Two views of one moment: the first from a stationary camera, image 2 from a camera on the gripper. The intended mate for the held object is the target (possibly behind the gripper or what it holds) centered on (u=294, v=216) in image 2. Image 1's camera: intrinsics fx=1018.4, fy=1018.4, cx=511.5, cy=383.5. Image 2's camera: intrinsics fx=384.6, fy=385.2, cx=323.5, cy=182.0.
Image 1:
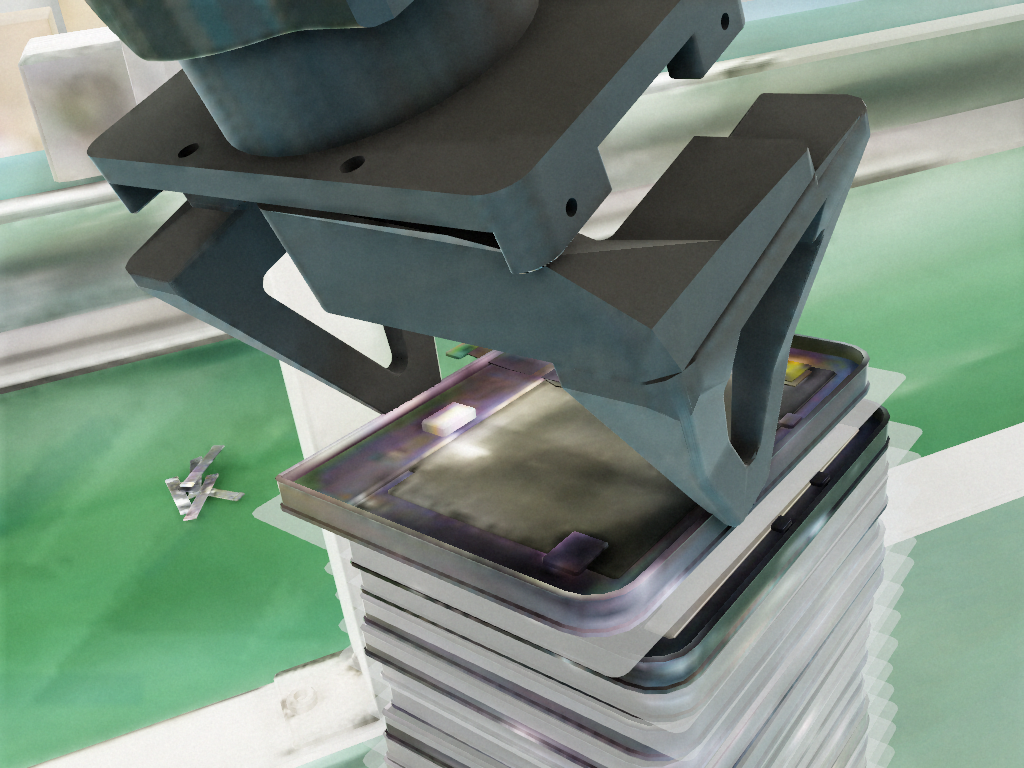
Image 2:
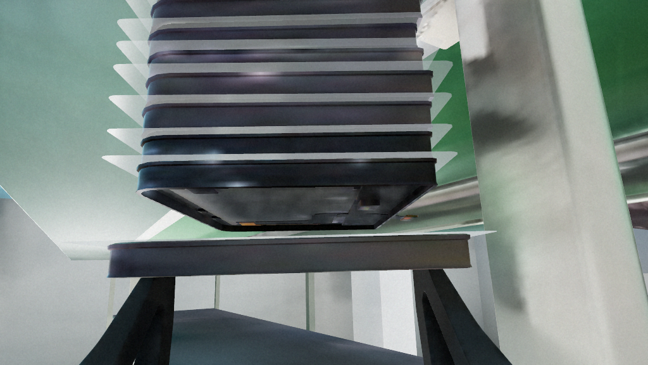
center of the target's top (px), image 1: [636, 467]
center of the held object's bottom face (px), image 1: [596, 440]
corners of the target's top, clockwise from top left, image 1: [340, 537], [617, 345], [904, 404], [670, 676]
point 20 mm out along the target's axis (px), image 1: [632, 397]
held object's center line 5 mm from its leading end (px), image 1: [594, 422]
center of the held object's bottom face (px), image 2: [295, 249]
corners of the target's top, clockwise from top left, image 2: [120, 190], [441, 183], [376, 229], [222, 233]
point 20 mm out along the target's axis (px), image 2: [294, 263]
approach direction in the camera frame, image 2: [-0.03, -0.97, 0.23]
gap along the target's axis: 14.9 mm
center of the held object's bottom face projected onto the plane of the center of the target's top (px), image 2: [295, 211]
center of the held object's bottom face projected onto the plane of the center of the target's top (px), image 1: [600, 493]
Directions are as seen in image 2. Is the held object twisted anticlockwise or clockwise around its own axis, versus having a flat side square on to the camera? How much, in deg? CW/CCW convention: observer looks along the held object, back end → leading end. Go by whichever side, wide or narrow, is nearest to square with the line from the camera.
anticlockwise, 2°
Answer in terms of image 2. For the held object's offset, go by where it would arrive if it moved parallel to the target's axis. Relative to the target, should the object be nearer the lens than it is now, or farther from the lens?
Farther
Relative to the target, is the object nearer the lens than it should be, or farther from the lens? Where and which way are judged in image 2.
Nearer
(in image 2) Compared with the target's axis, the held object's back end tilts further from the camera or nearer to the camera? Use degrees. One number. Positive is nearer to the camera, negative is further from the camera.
-1
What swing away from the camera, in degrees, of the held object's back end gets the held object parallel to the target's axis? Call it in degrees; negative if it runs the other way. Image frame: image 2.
-1
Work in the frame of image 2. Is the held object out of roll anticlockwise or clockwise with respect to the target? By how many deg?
clockwise, 1°
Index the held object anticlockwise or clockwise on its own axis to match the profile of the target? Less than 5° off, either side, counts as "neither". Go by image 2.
neither
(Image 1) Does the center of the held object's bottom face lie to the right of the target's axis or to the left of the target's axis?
left
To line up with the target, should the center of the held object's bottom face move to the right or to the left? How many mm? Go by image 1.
right, 9.4 mm
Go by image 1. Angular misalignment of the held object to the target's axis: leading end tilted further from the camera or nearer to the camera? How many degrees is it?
nearer, 1°
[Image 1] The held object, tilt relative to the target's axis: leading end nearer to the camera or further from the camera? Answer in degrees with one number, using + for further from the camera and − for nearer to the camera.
-1
